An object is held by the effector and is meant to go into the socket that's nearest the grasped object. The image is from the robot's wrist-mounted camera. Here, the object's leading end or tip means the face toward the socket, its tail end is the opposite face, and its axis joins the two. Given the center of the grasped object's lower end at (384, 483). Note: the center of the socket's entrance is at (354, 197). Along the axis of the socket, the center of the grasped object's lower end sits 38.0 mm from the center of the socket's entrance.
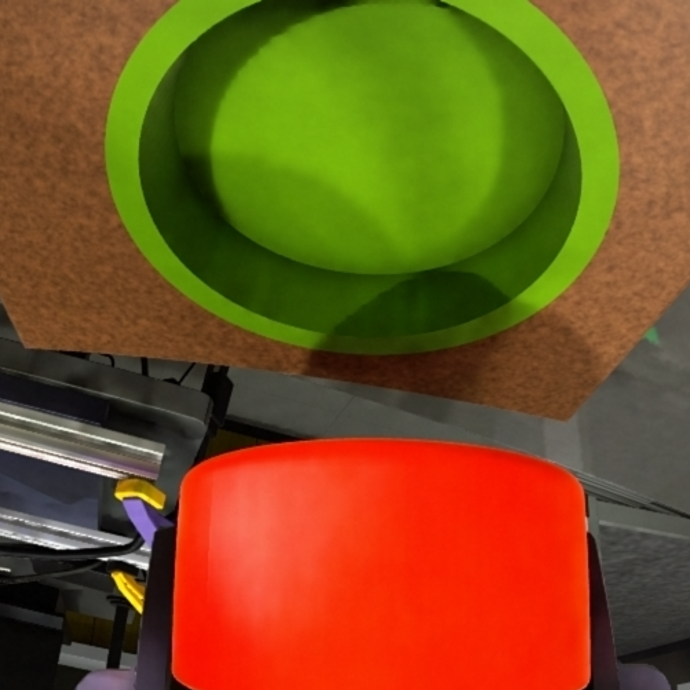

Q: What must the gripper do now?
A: Swing the object's tail end 4 deg left and 15 deg closer to the camera, pivoting on its leading end. Move the object 10.5 mm left and 31.8 mm closer to the camera. Then slide it straight in.
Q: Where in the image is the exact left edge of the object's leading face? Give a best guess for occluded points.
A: (192, 479)
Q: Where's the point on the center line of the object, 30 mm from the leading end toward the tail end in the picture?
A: (380, 652)
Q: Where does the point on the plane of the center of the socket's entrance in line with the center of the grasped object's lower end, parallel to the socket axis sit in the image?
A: (396, 321)
